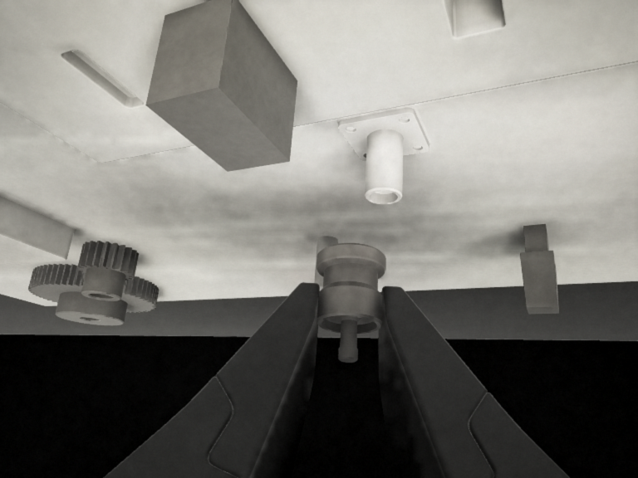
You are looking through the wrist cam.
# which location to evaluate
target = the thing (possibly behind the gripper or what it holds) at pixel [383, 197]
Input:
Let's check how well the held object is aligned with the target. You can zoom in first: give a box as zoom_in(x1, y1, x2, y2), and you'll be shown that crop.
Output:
zoom_in(280, 150, 520, 390)
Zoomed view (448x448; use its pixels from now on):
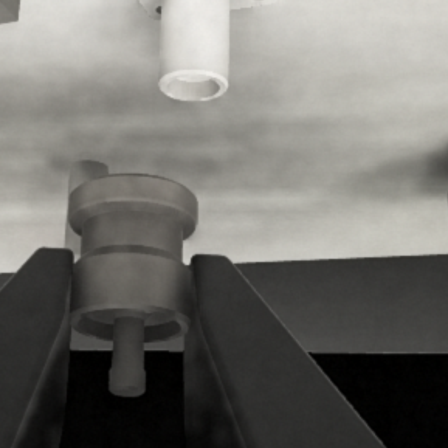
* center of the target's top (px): [193, 87]
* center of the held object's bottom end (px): [133, 199]
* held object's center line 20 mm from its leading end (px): [127, 372]
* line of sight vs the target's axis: 64.9 degrees
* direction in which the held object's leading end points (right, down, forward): [0.06, -0.90, 0.44]
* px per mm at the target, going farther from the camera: 3.6
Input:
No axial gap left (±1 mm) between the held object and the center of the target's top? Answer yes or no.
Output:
no
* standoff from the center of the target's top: 14.4 mm
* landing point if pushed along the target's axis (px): [138, 85]
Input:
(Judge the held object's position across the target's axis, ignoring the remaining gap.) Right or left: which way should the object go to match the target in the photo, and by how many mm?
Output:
Right, 6.5 mm
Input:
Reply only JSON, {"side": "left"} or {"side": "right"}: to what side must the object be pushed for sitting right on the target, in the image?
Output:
{"side": "right"}
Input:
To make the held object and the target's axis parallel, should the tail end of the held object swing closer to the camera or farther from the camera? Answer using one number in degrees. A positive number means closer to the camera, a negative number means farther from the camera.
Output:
-5.7
